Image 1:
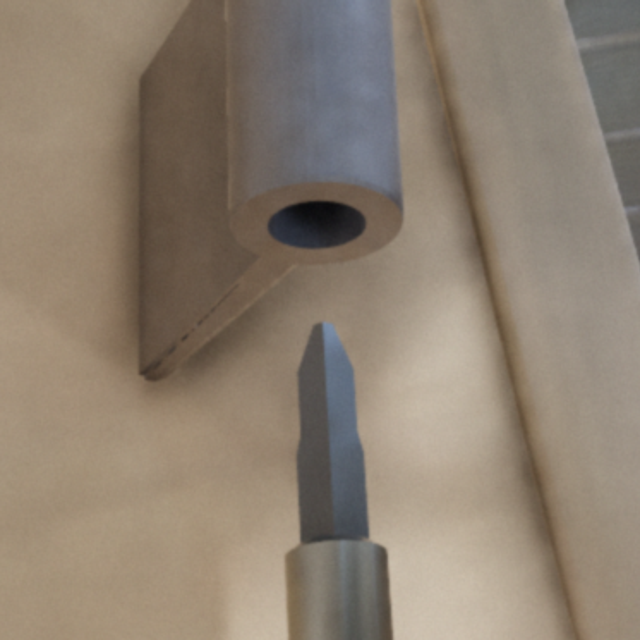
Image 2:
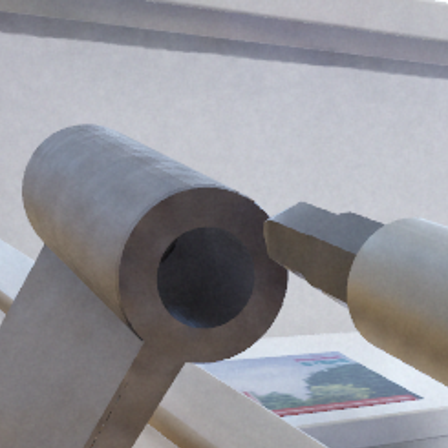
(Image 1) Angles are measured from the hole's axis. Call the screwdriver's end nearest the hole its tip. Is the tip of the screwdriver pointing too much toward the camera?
No
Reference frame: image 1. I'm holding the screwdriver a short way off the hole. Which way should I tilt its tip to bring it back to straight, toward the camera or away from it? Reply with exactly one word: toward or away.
toward
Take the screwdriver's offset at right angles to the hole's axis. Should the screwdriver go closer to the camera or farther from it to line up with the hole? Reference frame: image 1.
Farther
